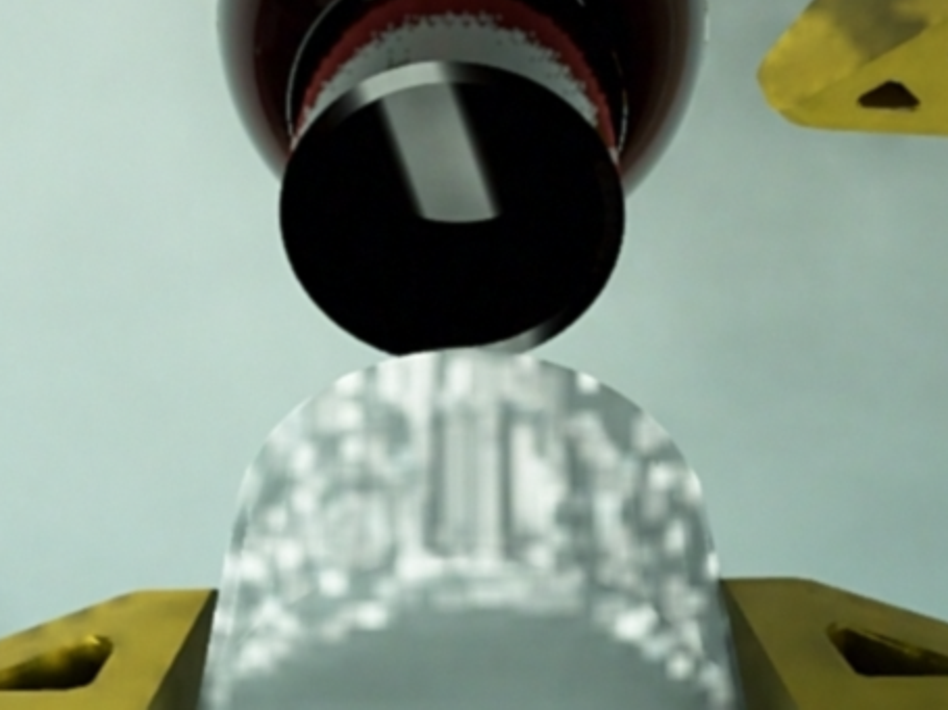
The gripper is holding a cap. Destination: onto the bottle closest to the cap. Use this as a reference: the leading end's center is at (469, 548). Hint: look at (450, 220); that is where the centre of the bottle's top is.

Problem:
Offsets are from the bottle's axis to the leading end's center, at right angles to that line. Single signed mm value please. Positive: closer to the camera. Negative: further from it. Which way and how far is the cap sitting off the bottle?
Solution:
-10.4
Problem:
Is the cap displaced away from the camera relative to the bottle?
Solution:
Yes
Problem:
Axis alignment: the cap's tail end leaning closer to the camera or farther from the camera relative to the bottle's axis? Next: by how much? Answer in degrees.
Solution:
0°
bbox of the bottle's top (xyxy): [278, 60, 625, 366]
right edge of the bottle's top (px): (627, 226)
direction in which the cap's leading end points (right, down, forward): [0.05, -0.41, 0.91]
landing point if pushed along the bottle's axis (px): (473, 340)
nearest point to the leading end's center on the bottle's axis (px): (441, 410)
